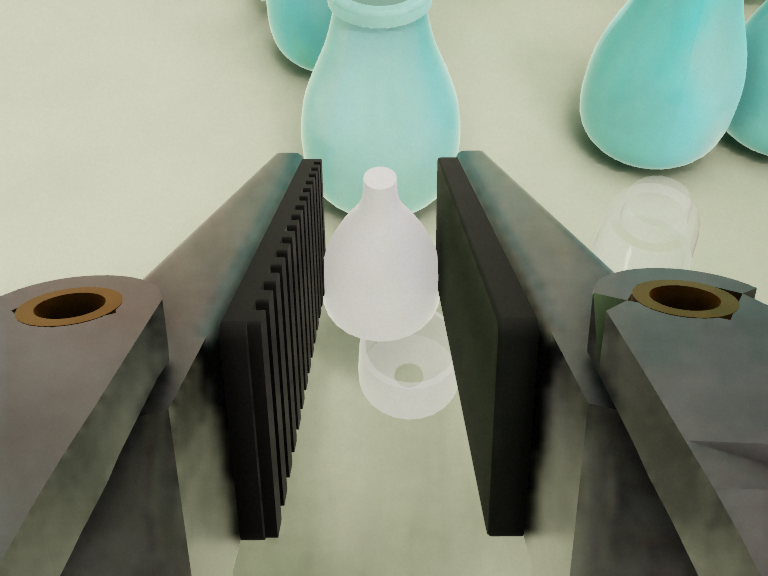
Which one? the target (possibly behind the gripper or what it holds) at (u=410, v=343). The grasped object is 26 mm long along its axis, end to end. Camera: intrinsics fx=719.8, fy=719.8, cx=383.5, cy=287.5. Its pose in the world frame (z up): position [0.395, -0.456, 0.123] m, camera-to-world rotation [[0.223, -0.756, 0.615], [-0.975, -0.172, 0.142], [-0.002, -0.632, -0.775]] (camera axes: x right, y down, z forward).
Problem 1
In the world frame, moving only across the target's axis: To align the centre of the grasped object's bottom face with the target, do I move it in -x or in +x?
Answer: +x
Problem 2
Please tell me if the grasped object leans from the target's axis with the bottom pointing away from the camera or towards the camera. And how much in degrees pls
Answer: Away, 1°
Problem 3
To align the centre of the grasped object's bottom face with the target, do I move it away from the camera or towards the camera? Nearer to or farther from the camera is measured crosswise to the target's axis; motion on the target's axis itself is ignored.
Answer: Away
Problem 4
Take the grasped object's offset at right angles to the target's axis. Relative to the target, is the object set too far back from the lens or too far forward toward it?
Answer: Too far forward toward the lens, 2.5 mm.
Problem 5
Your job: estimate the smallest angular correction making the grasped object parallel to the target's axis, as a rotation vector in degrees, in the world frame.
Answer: [0, 1, 0]
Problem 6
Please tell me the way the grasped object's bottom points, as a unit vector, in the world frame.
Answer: [0.01, 0.01, -1.00]
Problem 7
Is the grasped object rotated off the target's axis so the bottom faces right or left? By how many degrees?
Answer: 0°
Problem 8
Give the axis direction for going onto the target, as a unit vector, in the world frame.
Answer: [0.00, 0.00, -1.00]
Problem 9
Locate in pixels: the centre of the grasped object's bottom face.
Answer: (381, 293)
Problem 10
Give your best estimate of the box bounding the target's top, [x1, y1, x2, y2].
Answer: [359, 303, 461, 387]
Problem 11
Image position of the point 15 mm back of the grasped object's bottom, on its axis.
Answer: (380, 232)
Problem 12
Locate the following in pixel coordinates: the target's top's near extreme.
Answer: (410, 388)
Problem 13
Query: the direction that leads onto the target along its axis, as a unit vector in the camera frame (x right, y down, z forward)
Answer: [0.00, 0.63, 0.78]
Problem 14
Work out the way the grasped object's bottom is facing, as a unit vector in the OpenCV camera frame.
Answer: [0.00, 0.62, 0.78]
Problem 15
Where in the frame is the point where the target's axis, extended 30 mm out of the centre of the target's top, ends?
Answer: (415, 233)
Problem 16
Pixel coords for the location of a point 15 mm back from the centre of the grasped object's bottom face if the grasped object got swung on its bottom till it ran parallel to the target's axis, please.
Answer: (380, 231)
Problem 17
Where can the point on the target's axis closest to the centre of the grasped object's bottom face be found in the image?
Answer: (413, 282)
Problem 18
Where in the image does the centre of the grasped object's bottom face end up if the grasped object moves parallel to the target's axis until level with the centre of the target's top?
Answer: (381, 354)
